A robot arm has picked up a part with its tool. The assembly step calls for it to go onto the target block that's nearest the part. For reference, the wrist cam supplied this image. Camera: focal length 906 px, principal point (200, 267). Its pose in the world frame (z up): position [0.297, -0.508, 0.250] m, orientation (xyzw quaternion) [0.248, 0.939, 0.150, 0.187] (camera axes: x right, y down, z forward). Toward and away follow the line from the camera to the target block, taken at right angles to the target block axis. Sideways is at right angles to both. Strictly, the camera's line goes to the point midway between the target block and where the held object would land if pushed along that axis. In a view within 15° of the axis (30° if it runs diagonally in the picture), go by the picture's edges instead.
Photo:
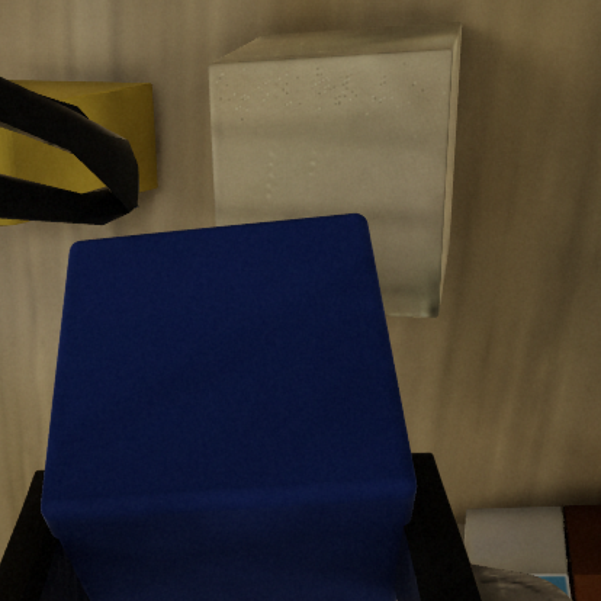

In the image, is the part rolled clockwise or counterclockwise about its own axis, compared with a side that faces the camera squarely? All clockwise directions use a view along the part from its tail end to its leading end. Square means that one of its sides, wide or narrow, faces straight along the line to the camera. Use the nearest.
Counterclockwise
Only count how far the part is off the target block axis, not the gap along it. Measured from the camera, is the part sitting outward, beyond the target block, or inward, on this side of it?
Outward
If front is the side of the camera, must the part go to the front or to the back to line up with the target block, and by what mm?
To the front, 14 mm.
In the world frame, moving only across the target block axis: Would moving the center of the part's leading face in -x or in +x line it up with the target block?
-x
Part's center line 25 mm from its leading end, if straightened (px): (188, 377)
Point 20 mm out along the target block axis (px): (310, 223)
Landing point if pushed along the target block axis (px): (275, 232)
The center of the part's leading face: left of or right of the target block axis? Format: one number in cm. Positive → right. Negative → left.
-0.6
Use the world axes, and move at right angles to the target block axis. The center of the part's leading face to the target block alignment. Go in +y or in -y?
-y
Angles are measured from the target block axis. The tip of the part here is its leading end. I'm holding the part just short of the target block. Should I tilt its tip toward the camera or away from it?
Away from the camera.
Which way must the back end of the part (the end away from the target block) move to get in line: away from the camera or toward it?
Toward it
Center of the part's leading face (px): (226, 314)
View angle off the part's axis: 52 deg
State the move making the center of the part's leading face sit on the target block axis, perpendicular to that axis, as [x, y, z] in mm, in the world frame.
[-15.1, -2.7, 0.0]
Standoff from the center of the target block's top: 4.6 cm
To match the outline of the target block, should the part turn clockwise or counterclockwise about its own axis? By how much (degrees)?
1 deg counterclockwise
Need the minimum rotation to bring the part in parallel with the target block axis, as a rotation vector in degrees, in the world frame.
[31, -2, 0]
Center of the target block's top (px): (325, 194)
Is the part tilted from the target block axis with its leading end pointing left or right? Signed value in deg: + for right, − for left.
-24
